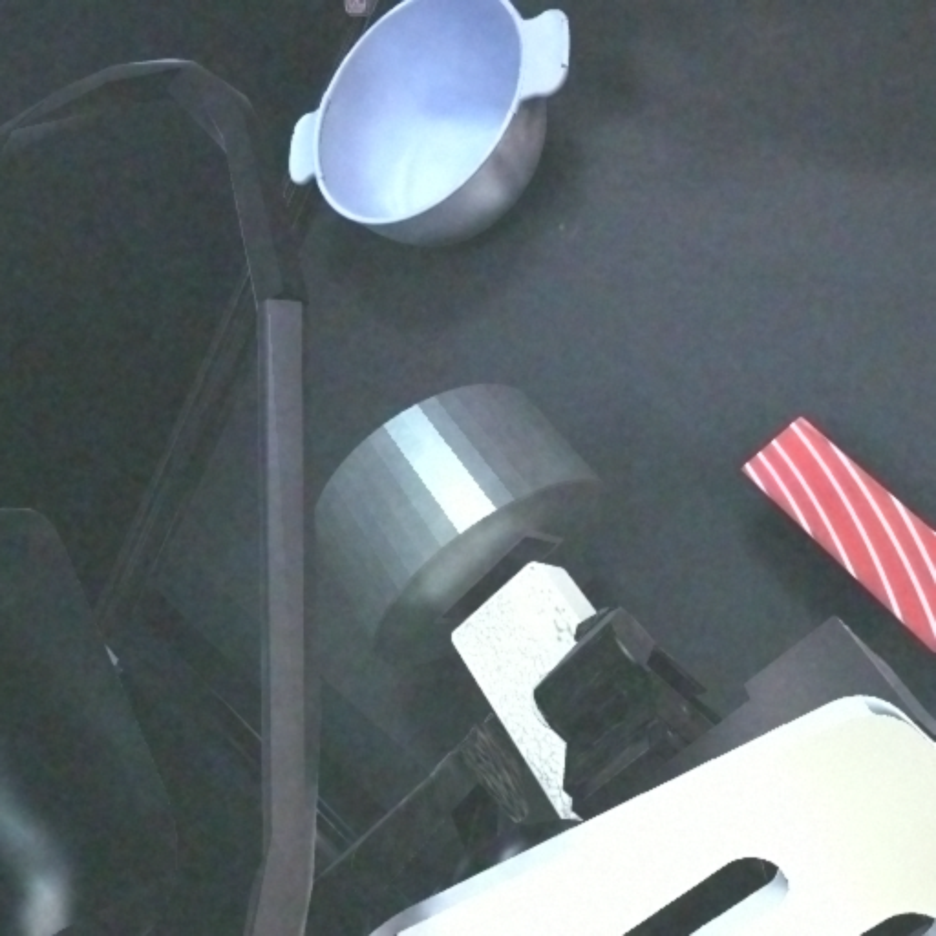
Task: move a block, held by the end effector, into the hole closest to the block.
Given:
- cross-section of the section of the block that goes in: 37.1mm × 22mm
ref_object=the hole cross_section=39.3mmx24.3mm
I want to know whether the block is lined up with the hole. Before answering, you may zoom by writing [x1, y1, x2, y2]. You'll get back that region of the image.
[360, 410, 630, 680]
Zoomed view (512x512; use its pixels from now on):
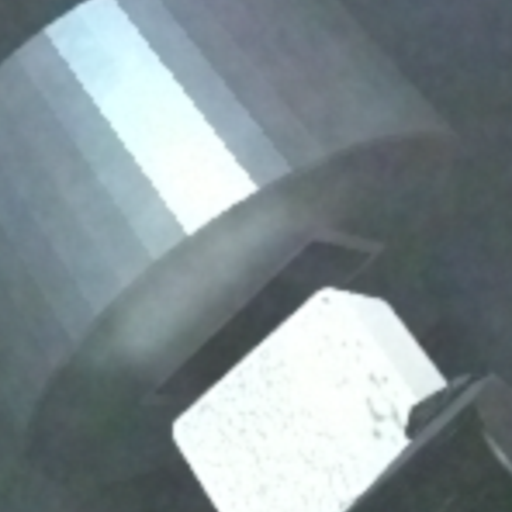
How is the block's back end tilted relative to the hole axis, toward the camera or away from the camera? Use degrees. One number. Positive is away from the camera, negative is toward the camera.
0
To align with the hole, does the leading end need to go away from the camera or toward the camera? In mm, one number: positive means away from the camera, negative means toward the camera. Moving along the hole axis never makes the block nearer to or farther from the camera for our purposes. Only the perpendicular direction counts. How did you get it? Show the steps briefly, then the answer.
Leading end at (274, 358), hole at (265, 322)
Gap along the axis ≈ 8.2 mm
Pushed straight in, it lands at (247, 320)
Its miss has a component of 12.1 px toward the camera
Scale that way ≈ 2.05 px/mm
Offset = 12.1 / 2.05 = 5.9 mm
So: 5.9
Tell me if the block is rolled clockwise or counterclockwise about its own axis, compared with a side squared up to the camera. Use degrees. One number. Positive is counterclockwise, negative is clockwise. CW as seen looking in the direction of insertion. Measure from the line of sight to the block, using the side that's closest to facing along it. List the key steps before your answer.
Across its leading end, its midline runs from (199, 426) to (353, 287)
Square to the camera, that would run from (184, 422) to (364, 295)
So it's rolled about 20° counterclockwise
So: 20
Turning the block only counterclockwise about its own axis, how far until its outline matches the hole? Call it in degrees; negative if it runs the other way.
1
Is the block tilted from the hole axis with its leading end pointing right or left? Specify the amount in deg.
right, 1°
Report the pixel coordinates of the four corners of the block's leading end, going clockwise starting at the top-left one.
(164, 426), (325, 281), (380, 293), (230, 426)
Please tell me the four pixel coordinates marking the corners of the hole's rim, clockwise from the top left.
(151, 394), (313, 239), (374, 254), (223, 395)
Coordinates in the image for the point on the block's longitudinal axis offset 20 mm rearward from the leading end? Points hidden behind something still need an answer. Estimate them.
(343, 459)
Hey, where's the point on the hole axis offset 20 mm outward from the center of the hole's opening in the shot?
(332, 416)
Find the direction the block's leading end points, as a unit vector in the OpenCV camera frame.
[-0.52, -0.70, 0.49]
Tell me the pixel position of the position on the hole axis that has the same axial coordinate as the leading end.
(292, 360)
